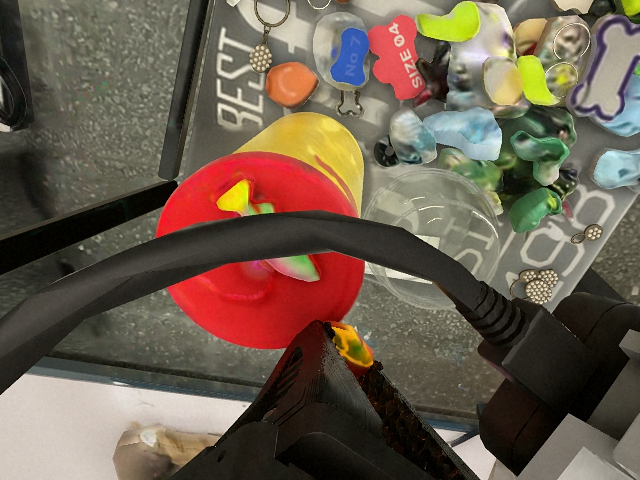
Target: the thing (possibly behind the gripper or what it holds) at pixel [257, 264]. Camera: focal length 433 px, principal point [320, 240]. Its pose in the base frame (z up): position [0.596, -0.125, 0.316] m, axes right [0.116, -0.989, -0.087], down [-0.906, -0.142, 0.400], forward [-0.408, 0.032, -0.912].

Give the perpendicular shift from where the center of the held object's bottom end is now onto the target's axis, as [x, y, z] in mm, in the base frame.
[32.4, 37.1, 0.0]

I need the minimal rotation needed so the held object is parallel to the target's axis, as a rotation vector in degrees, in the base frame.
[0, 0, 0]

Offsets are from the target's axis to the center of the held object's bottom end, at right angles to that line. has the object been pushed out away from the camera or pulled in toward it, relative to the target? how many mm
pushed out away from the camera, 28.2 mm

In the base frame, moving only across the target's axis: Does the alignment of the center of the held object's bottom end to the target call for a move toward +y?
Yes

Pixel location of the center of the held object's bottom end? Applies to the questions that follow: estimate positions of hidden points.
[336, 347]

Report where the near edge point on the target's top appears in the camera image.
[277, 163]

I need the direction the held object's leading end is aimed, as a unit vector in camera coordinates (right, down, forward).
[0.09, -0.40, 0.91]

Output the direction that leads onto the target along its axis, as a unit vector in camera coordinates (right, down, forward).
[0.09, -0.40, 0.91]

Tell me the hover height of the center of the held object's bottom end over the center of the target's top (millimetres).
3.8 mm

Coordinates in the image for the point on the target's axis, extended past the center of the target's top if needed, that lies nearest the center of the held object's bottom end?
[255, 268]

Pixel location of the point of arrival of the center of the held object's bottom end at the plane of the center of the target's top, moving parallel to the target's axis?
[337, 342]
